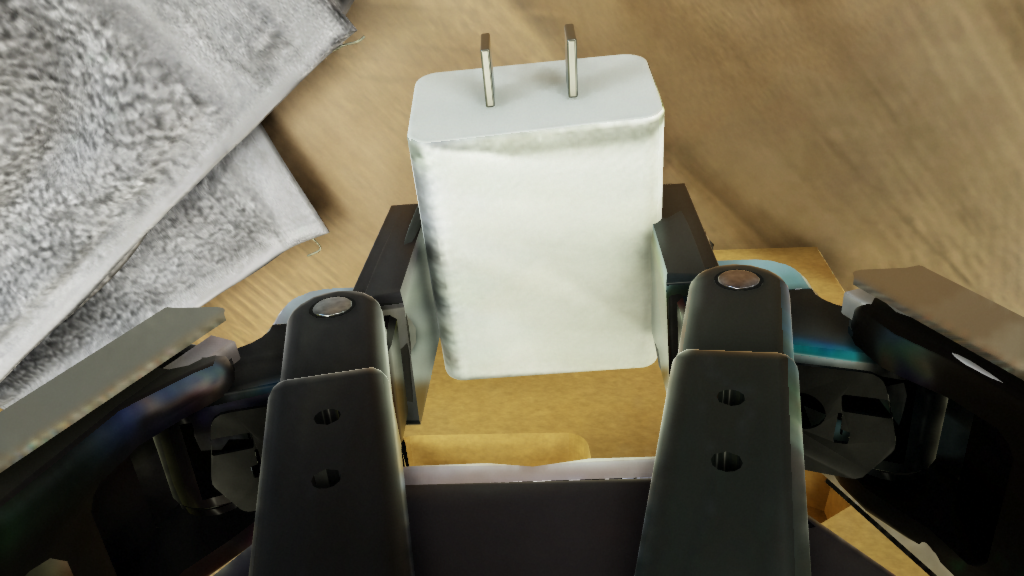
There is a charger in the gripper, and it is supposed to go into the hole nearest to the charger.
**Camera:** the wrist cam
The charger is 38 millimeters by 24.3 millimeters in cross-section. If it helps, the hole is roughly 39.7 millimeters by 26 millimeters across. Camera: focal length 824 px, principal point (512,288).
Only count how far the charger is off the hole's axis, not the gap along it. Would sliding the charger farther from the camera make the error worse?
Yes
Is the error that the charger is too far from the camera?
Yes
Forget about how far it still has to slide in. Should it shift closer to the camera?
Yes
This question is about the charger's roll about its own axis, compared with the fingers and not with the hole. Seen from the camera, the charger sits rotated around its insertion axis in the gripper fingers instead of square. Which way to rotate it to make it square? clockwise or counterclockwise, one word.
clockwise
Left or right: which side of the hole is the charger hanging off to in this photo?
right
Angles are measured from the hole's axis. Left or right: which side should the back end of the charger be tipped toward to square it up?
Right
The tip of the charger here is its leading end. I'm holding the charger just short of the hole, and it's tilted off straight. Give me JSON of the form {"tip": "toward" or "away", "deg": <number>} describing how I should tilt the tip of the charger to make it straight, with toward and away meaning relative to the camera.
{"tip": "toward", "deg": 5}
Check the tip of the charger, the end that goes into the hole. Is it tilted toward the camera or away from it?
Away from it
